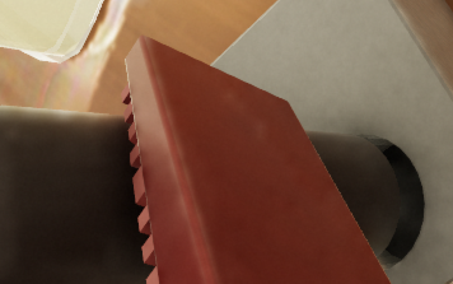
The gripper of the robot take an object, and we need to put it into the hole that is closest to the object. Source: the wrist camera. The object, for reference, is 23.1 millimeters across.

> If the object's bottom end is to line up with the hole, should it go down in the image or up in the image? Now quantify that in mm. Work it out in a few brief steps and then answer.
Leading end at (345, 200), hole at (362, 203)
Gap along the axis ≈ 2.2 mm
Pushed straight in, it lands at (352, 200)
Its miss has a component of 3.4 px up in the image
Scale that way ≈ 5.79 px/mm
Offset = 3.4 / 5.79 = 0.6 mm
=> Down, 0.6 mm
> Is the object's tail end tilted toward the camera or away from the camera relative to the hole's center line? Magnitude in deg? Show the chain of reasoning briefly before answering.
If it were straight, the object would be seen about 33° from end-on
It's seen about 32° from end-on
Its tail end leans 33 - 32 = 1° toward the camera, so its leading end points away from the camera
=> Toward, 1 degree
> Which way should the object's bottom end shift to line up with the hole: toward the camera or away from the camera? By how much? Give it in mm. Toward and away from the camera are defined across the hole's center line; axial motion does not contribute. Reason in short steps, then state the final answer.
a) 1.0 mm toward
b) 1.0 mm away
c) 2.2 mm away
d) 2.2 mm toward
Leading end at (345, 200), hole at (362, 203)
Gap along the axis ≈ 2.2 mm
Pushed straight in, it lands at (352, 200)
Its miss has a component of 10.6 px away from the camera
Scale that way ≈ 4.85 px/mm
Offset = 10.6 / 4.85 = 2.2 mm
=> d
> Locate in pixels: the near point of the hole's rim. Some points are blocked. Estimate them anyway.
(424, 200)
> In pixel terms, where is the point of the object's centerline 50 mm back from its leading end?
(122, 212)
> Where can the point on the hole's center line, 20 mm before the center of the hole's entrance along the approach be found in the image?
(294, 206)
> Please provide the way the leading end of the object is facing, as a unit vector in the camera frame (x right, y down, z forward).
[0.55, 0.10, 0.83]
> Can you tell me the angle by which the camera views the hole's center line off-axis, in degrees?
32 degrees
